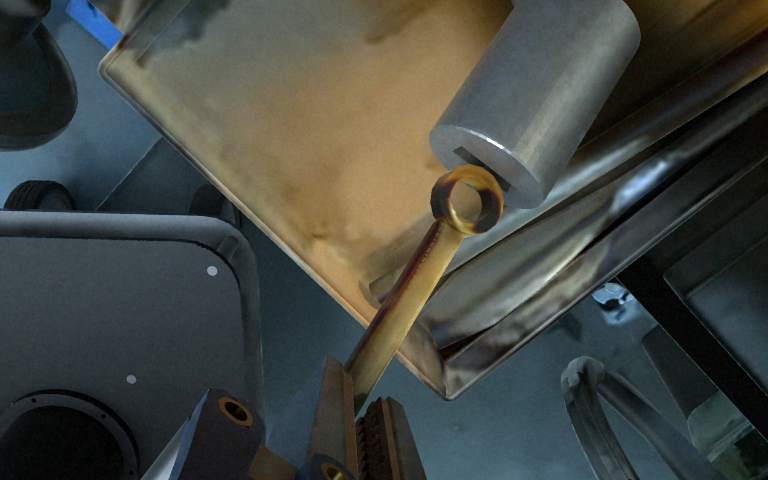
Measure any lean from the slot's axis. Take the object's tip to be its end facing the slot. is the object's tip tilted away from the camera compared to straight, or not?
yes

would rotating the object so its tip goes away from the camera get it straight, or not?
no
